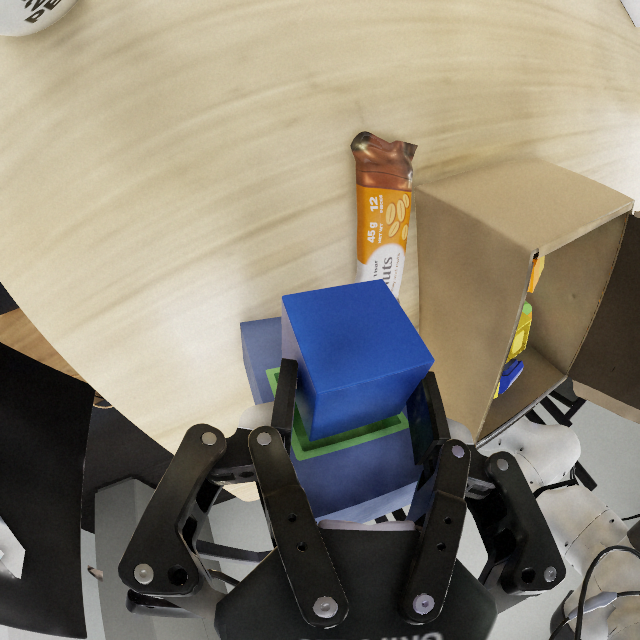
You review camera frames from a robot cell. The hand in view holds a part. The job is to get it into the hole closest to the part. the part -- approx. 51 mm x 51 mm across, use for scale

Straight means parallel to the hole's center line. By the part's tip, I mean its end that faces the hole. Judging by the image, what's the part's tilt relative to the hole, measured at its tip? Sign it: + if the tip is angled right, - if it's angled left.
-3°
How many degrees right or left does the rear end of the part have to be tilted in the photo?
3° left.
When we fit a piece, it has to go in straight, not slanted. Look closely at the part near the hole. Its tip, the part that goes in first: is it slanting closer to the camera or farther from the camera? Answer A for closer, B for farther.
B
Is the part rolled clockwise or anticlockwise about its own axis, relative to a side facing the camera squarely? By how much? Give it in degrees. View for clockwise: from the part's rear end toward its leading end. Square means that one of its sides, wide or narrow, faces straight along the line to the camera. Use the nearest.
34° anticlockwise
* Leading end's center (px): (339, 387)
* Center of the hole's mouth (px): (335, 398)
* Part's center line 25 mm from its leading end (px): (346, 361)
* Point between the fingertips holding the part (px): (356, 373)
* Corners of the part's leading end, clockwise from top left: (281, 359), (363, 340), (400, 414), (309, 442)
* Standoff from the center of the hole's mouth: 9.9 mm
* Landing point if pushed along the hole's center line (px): (337, 398)
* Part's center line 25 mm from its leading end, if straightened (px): (345, 352)
